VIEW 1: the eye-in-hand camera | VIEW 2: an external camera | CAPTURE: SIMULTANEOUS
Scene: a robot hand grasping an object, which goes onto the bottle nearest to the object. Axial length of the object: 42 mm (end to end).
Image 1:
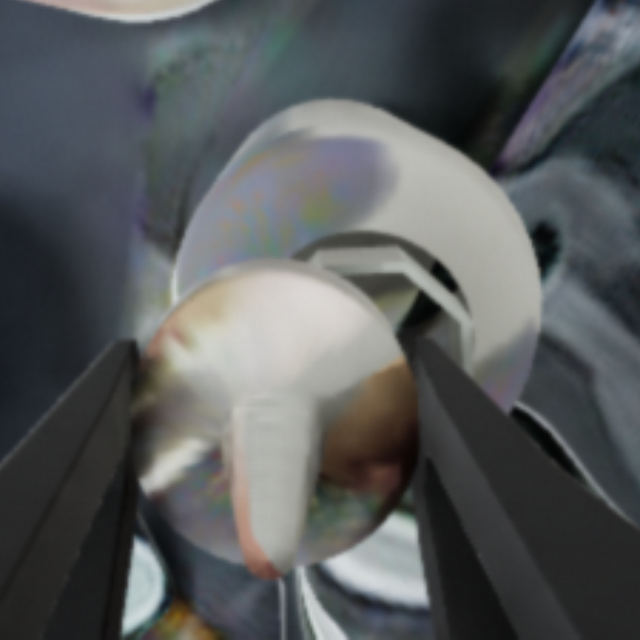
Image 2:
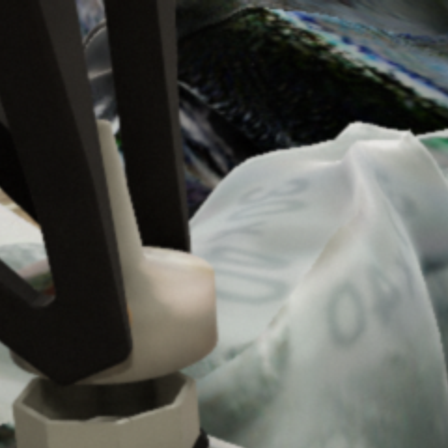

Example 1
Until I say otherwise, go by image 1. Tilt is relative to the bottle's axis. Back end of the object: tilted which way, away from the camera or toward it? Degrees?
Toward the camera, 2°
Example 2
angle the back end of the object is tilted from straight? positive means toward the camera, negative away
+2°
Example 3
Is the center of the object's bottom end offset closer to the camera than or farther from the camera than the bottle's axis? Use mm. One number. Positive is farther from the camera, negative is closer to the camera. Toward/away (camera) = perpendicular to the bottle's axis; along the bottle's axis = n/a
1.1
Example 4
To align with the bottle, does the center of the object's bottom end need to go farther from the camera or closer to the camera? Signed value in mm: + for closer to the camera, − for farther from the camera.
1.1
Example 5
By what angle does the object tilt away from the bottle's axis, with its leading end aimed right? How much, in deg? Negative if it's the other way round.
-1
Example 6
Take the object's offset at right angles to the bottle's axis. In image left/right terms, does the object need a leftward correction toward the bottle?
No
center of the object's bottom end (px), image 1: [274, 387]
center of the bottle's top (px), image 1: [369, 365]
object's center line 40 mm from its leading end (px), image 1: [269, 550]
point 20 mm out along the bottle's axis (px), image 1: [385, 428]
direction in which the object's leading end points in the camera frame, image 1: [0.04, -0.05, 1.00]
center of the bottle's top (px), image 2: [104, 391]
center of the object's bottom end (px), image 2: [114, 347]
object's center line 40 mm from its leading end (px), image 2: [97, 128]
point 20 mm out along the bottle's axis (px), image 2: [92, 280]
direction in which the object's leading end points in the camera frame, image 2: [0.05, 0.93, 0.35]
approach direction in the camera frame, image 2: [0.08, 0.94, 0.33]
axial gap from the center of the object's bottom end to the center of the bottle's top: 2.8 mm
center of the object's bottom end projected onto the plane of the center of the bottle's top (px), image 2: [115, 362]
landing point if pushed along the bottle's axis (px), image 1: [274, 379]
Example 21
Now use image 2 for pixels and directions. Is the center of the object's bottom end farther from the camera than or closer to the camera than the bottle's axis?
farther
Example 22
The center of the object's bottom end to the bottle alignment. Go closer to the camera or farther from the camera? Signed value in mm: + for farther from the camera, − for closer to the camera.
-13.6
